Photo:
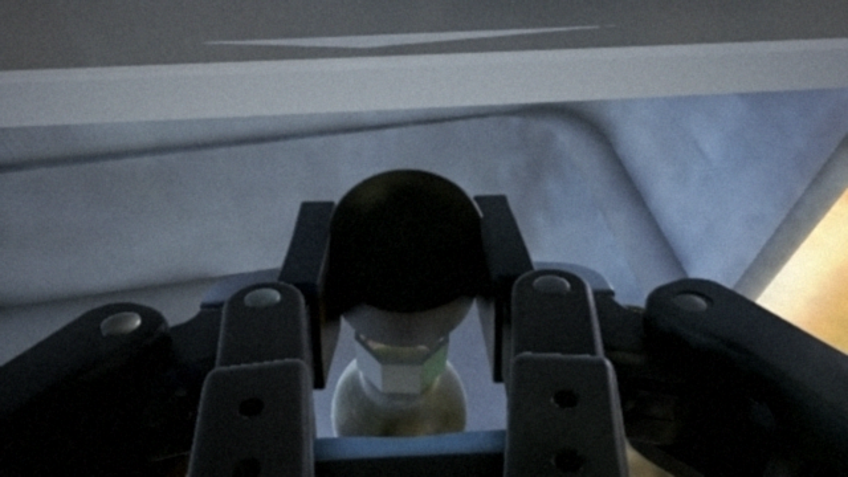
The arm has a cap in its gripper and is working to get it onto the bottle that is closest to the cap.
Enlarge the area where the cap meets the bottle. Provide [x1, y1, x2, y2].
[200, 97, 580, 477]
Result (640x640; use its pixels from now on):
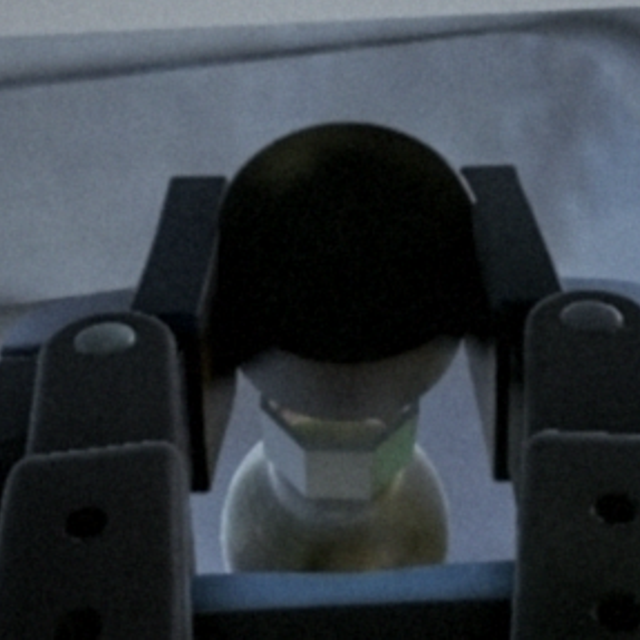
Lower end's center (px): (344, 307)
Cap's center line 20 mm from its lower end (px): (346, 228)
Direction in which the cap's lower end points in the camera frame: [-0.03, 0.49, 0.87]
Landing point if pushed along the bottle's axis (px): (343, 426)
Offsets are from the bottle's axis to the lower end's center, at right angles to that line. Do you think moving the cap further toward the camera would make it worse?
Yes
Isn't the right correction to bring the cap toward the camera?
No
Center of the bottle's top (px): (340, 380)
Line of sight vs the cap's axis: 26°
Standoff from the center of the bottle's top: 31.9 mm
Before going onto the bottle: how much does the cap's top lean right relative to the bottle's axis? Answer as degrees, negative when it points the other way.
0
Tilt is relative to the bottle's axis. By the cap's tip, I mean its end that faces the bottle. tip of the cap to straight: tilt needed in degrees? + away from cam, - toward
-7°
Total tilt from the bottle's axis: 7°
